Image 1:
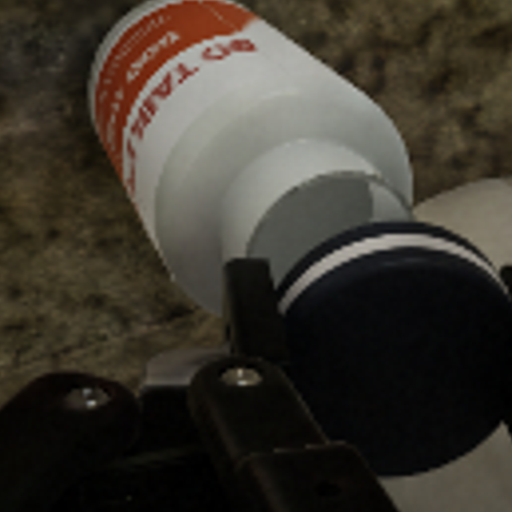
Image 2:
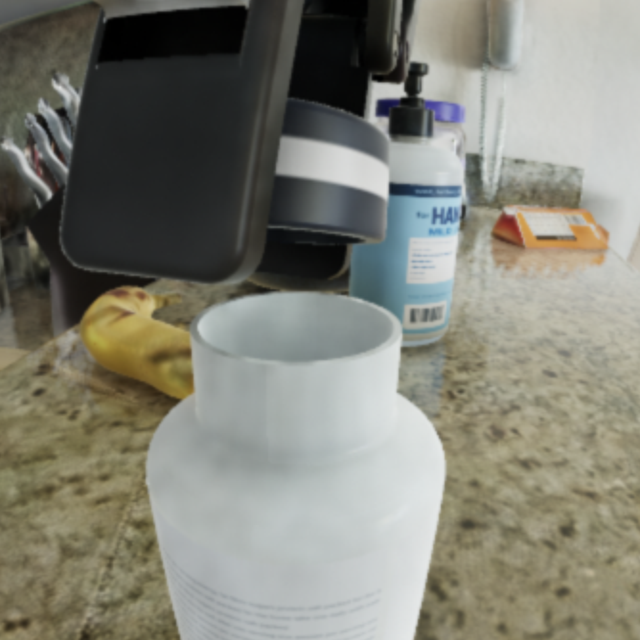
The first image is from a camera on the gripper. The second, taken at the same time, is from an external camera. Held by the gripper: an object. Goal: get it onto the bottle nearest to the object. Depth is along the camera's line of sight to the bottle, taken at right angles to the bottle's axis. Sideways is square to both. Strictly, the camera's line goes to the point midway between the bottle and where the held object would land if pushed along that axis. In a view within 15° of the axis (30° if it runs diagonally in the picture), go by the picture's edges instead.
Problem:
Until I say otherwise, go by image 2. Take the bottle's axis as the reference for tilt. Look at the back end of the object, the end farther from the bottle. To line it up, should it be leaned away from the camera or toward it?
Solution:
Toward it
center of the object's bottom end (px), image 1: x=386, y=330
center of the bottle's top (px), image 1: x=333, y=258
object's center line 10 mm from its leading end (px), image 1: x=397, y=363
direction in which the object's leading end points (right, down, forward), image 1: [-0.01, -0.27, 0.96]
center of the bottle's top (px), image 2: x=296, y=321
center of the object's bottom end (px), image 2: x=239, y=234
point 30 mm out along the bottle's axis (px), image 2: x=299, y=116
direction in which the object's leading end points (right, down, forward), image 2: [-0.06, 0.98, 0.21]
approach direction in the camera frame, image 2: [-0.03, 0.89, 0.45]
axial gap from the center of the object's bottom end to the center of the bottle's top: 13.7 mm
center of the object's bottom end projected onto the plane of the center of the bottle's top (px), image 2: x=241, y=327
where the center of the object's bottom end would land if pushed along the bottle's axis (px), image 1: x=354, y=292
